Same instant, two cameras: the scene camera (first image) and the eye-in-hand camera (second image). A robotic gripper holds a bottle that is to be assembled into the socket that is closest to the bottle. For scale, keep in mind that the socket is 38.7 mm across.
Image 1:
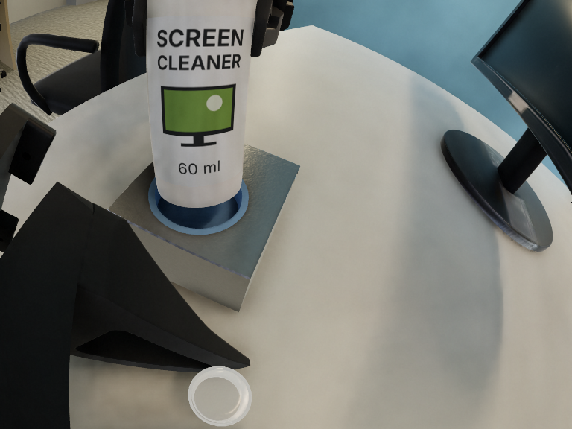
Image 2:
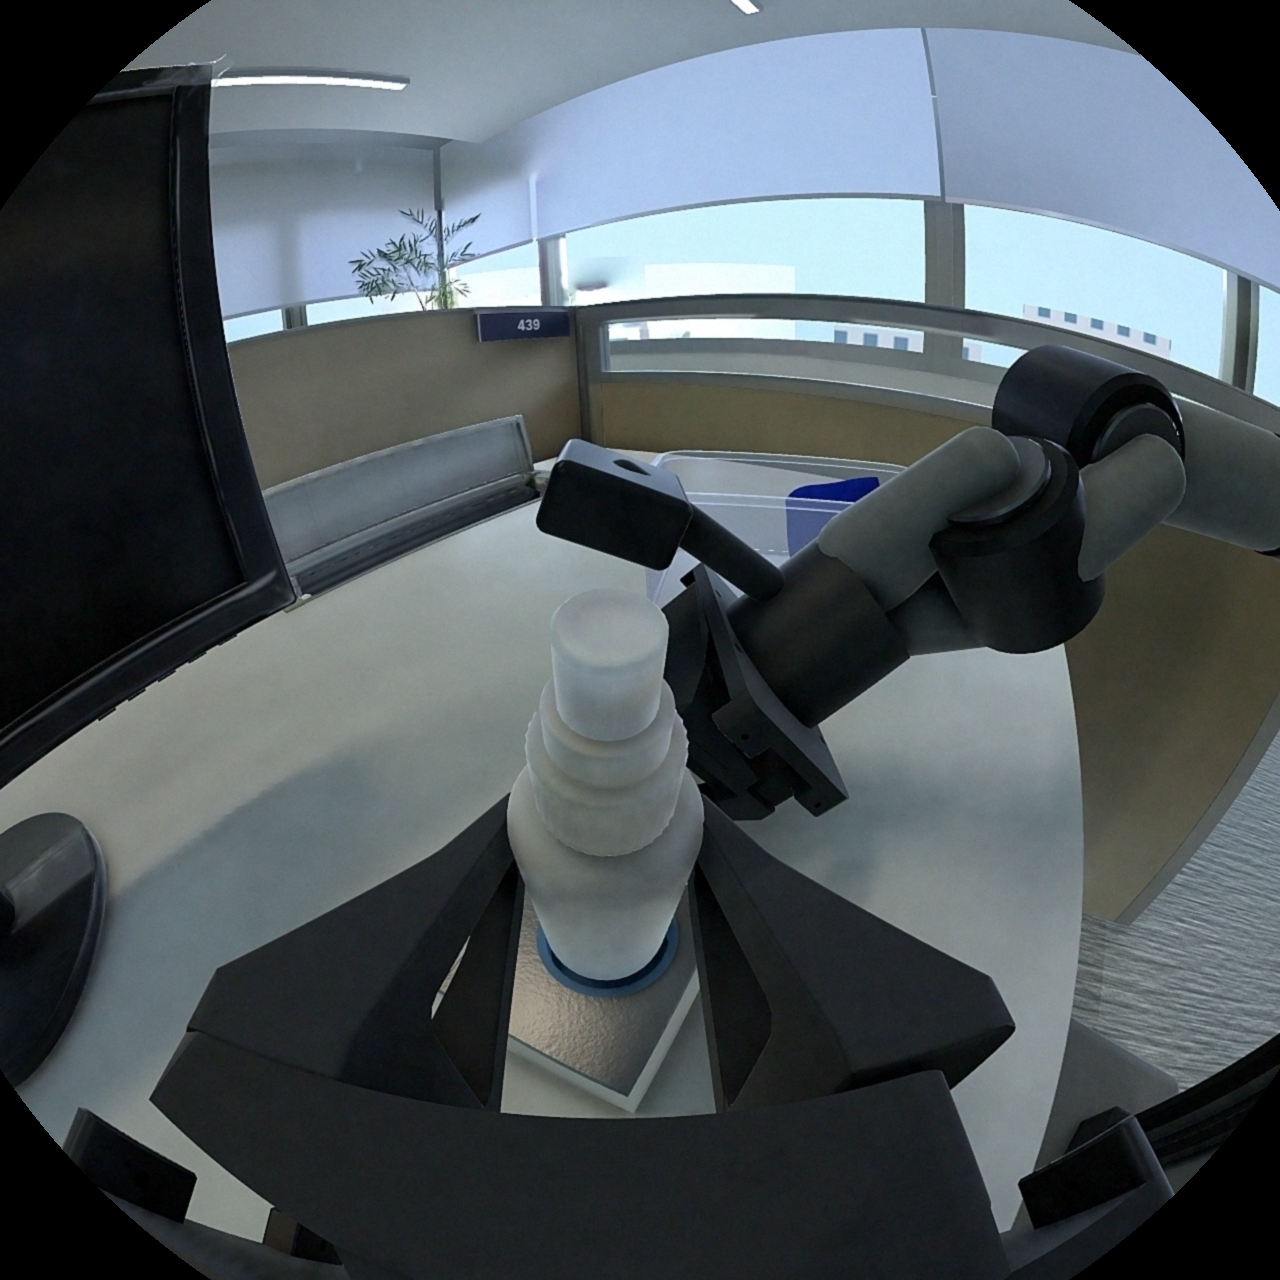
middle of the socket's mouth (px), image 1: (198, 192)
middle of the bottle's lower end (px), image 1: (199, 183)
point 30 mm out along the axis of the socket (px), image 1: (202, 135)
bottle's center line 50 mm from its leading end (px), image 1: (198, 61)
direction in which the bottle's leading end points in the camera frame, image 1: [-0.13, 0.78, 0.61]
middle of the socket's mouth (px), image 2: (606, 933)
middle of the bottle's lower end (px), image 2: (604, 925)
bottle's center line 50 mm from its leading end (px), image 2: (605, 866)
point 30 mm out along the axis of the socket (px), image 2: (597, 883)
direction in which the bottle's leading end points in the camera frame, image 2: [-0.06, 0.72, 0.69]
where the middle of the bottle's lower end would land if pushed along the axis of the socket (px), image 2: (606, 933)
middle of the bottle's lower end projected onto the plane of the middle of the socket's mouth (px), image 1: (198, 192)

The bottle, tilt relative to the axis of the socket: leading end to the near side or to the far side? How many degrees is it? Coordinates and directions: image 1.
near side, 13 deg

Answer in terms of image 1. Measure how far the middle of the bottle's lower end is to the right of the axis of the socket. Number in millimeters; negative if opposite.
0.1

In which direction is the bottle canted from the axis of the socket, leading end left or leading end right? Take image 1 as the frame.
right

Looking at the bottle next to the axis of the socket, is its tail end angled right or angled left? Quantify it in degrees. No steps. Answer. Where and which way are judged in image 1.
left, 5 deg
